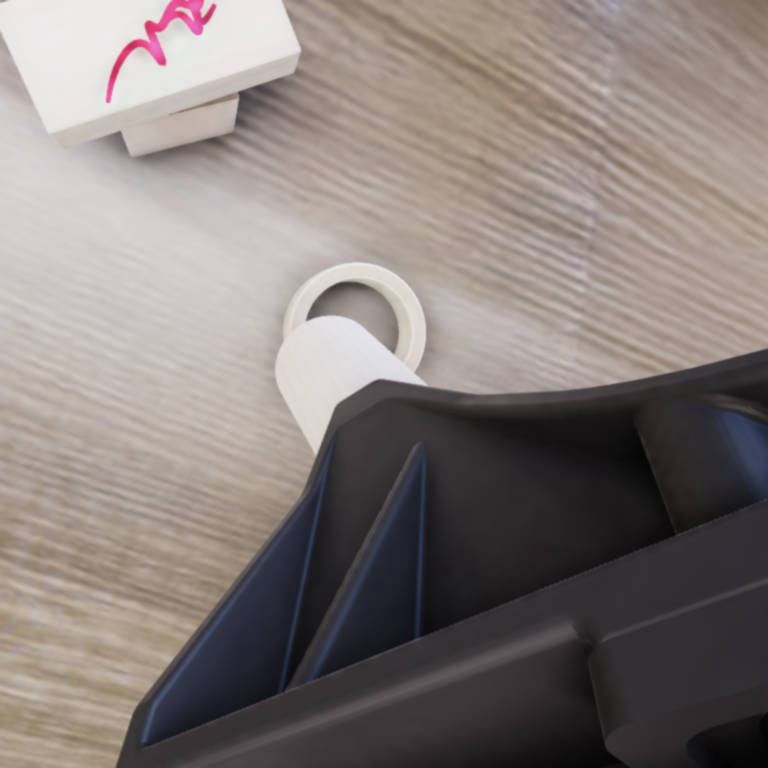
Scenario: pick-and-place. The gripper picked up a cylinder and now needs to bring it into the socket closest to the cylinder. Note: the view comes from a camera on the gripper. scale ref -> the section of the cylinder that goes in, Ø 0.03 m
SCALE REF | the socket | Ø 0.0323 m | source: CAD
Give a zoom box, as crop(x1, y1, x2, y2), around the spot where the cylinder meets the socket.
crop(190, 200, 470, 480)
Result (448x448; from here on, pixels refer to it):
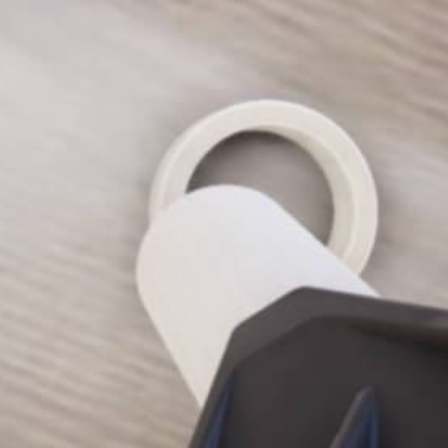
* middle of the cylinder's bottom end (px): (220, 267)
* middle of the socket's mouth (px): (271, 213)
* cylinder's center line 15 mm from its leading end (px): (244, 296)
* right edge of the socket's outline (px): (357, 212)
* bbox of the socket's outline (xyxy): [181, 123, 356, 302]
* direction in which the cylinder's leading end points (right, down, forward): [-0.33, -0.35, 0.88]
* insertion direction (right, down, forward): [-0.25, -0.09, 0.96]
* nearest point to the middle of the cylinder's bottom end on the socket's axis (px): (282, 214)

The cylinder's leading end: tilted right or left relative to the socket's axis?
left

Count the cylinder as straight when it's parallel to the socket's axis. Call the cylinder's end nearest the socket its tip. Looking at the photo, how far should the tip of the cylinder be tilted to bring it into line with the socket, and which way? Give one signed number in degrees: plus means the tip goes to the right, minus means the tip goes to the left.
5°

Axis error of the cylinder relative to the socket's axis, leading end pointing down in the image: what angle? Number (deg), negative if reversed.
-15

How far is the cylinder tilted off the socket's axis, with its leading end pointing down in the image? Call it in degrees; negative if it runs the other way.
-15

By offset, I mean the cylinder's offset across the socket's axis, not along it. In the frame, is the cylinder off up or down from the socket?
down
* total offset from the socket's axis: 14.5 mm
